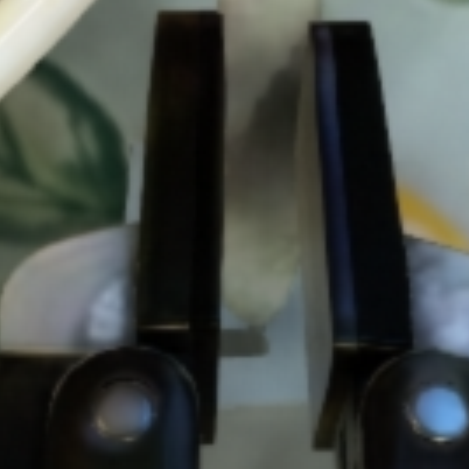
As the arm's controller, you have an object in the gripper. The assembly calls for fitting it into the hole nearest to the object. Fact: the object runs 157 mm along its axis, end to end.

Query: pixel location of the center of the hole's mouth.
(211, 344)
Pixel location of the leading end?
(256, 322)
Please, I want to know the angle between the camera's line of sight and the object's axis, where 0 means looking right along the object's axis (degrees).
32°
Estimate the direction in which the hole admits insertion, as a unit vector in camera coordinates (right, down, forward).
[0.09, 0.84, 0.53]
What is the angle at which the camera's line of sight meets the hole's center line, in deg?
42°
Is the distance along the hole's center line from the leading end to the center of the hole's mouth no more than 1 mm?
yes
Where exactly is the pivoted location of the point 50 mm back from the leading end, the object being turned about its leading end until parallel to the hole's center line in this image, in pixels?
(228, 13)
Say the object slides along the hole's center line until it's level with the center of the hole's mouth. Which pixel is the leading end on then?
(256, 324)
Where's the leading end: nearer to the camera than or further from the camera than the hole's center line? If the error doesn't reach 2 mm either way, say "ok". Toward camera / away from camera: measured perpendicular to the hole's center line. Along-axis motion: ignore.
further
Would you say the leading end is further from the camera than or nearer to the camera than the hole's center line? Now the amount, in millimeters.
further, 2.6 mm
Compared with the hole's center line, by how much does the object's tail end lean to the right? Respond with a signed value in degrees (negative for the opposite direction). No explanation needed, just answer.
3
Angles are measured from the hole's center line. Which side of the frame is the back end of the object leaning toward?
Right
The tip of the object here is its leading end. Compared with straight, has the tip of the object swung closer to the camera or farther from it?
farther
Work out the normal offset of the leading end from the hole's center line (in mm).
6.8 mm
